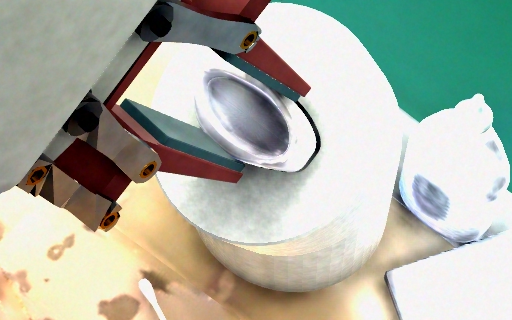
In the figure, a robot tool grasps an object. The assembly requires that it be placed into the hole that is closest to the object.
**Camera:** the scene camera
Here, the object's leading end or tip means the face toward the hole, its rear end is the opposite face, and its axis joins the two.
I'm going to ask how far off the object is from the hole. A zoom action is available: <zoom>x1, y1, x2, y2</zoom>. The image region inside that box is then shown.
<zoom>150, 50, 370, 270</zoom>
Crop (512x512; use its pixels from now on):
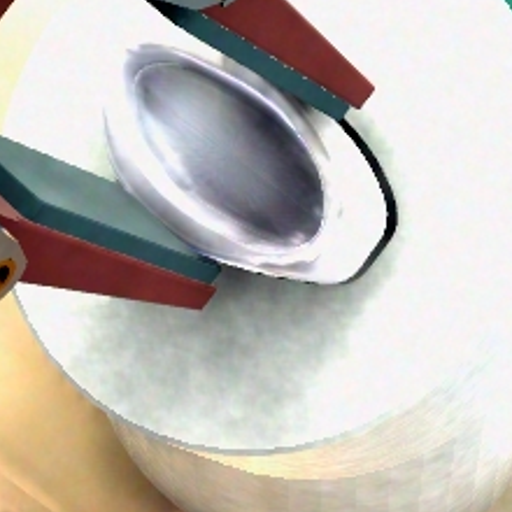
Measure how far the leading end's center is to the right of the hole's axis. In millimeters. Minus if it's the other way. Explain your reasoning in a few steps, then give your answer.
Leading end at (254, 166), hole at (259, 165)
Gap along the axis ≈ 5.7 mm
Pushed straight in, it lands at (266, 175)
Its miss has a component of 7.3 px to the right
Scale that way ≈ 6.24 px/mm
Offset = 7.3 / 6.24 = 1.2 mm
Answer: +1.2
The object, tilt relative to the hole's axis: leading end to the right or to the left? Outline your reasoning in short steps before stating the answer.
Leading end at (254, 166)
10 mm back along its center line: (228, 152)
If it were straight, that would be at (233, 150)
The difference has a component of 5.2 px to the left
At about 6.48 px/mm, that's 5.2 / 6.48 = 0.8 mm
Its rear end leans asin(0.8 / 10) = 5° that way, so its leading end points to the right
Answer: right
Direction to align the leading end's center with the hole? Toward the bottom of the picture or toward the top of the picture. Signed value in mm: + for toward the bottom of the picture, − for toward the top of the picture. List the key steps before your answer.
Leading end at (254, 166), hole at (259, 165)
Gap along the axis ≈ 5.7 mm
Pushed straight in, it lands at (266, 175)
Its miss has a component of 10.6 px toward the bottom of the picture
Scale that way ≈ 6.34 px/mm
Offset = 10.6 / 6.34 = 1.7 mm
Answer: -1.7
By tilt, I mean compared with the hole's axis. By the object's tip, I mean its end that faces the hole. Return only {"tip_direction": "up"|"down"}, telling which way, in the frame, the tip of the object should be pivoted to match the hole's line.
{"tip_direction": "down"}
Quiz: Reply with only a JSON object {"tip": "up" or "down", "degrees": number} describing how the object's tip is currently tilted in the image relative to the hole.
{"tip": "up", "degrees": 2}
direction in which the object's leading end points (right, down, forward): [0.39, 0.16, 0.90]
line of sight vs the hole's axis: 23 degrees
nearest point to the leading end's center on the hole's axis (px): (247, 156)
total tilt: 5 degrees
